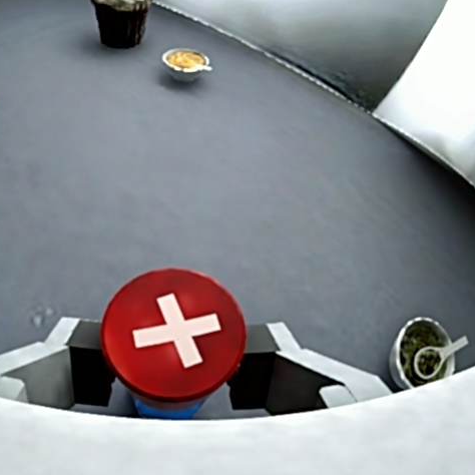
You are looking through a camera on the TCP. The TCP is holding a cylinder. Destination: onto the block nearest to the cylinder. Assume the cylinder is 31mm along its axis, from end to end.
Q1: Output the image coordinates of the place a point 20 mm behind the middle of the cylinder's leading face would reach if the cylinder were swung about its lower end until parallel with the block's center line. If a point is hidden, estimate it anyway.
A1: [178, 343]

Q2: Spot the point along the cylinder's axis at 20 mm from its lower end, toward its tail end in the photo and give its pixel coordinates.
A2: [172, 342]

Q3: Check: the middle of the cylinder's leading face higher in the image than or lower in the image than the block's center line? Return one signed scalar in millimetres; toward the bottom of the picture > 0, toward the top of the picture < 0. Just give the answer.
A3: -2.6

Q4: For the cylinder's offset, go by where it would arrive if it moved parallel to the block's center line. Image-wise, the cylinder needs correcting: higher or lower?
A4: Lower

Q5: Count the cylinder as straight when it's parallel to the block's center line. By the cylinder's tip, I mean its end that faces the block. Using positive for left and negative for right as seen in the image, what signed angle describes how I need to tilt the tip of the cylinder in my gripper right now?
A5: 4°

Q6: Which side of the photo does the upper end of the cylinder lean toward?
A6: The left.

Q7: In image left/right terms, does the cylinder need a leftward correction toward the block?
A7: No

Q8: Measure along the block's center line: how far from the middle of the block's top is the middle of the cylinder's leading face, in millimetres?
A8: Hard to tell when looking along the axis: roughly 26 to 40 mm. A look from the side would settle it.

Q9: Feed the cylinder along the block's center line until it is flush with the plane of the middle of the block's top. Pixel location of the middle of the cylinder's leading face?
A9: [164, 375]

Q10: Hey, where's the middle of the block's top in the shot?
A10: [171, 381]

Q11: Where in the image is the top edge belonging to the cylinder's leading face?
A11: [170, 311]

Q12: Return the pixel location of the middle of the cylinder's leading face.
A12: [171, 360]
